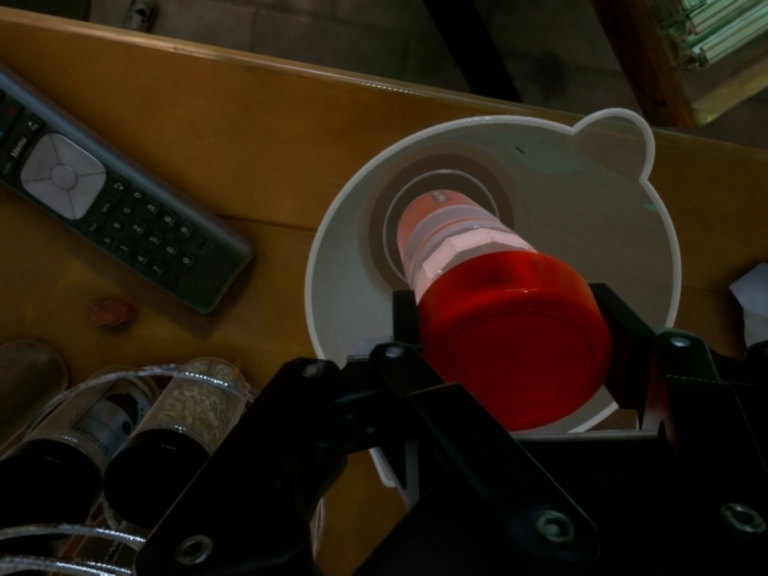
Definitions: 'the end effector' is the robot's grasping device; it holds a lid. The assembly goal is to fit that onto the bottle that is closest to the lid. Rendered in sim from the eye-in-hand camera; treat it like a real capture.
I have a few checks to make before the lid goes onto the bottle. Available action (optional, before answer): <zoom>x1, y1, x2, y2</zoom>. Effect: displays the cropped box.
<zoom>350, 190, 620, 460</zoom>
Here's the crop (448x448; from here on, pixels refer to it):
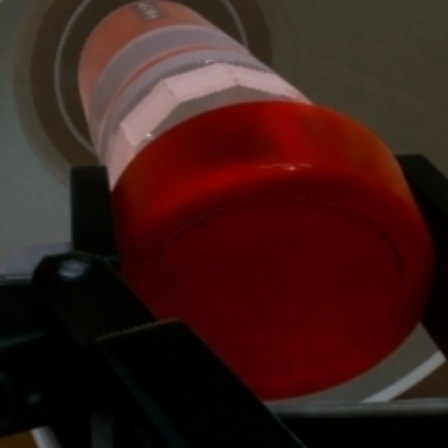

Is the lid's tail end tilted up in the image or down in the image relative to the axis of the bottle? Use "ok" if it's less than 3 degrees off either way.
Down

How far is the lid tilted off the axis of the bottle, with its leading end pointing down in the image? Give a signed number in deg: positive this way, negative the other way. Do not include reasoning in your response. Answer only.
-18

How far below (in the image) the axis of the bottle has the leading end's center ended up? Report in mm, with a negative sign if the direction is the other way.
-0.1

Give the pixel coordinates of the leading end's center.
[252, 225]

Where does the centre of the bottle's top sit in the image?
[234, 196]

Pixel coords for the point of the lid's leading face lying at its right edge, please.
[402, 229]

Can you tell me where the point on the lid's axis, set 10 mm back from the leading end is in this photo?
[261, 261]

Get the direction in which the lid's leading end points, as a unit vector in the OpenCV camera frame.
[0.03, -0.58, 0.81]

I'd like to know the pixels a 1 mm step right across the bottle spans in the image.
4.9

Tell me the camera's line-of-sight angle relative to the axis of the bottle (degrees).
24

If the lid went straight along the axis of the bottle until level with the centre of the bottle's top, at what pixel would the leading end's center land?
[232, 196]

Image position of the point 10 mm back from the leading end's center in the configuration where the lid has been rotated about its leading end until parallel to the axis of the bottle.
[267, 246]

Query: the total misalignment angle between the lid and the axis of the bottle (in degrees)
19
